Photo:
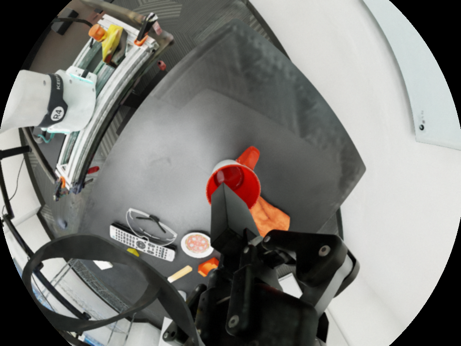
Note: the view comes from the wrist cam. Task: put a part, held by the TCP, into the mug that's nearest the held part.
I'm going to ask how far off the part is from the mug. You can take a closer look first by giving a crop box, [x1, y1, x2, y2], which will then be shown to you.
[160, 140, 290, 270]
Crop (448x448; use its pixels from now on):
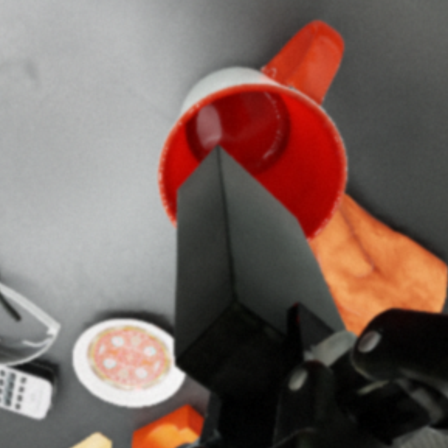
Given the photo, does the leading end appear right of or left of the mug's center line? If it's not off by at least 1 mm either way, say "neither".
Left
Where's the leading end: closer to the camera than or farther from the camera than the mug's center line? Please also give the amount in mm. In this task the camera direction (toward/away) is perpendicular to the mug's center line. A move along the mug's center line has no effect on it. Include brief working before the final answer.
Leading end at (237, 203), mug at (254, 178)
Gap along the axis ≈ 3.1 mm
Pushed straight in, it lands at (237, 200)
Its miss has a component of 16.8 px farther from the camera
Scale that way ≈ 1.98 px/mm
Offset = 16.8 / 1.98 = 8.5 mm
=> Farther, 8.5 mm
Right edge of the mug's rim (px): (339, 155)
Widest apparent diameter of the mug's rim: 178 px
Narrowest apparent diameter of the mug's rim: 166 px
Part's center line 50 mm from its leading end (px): (248, 251)
